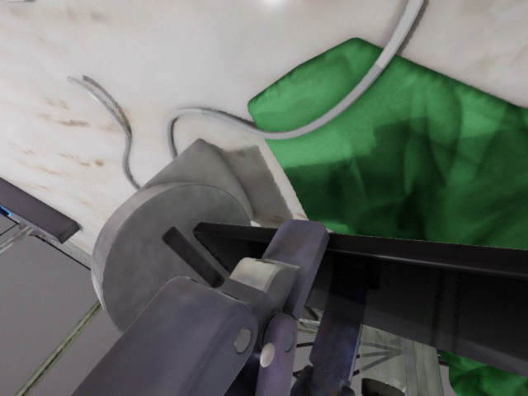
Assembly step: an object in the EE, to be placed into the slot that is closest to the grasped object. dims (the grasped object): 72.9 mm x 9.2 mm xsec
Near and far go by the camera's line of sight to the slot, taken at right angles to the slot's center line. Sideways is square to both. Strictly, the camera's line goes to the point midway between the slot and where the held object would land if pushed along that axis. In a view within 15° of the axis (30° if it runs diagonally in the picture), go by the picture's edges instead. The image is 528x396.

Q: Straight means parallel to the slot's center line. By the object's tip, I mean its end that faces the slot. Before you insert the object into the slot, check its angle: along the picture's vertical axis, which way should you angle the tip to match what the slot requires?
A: Up
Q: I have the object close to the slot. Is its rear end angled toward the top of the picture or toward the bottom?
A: Top
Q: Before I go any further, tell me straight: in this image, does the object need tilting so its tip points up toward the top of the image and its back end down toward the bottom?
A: Yes
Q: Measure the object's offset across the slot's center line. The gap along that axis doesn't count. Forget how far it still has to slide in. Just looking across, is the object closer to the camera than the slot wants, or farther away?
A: farther away
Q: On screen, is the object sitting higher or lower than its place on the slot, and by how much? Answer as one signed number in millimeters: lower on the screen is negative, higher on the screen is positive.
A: +11.8 mm
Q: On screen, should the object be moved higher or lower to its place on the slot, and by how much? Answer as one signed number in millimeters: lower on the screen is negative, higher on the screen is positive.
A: -11.8 mm
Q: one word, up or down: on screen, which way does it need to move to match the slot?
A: down
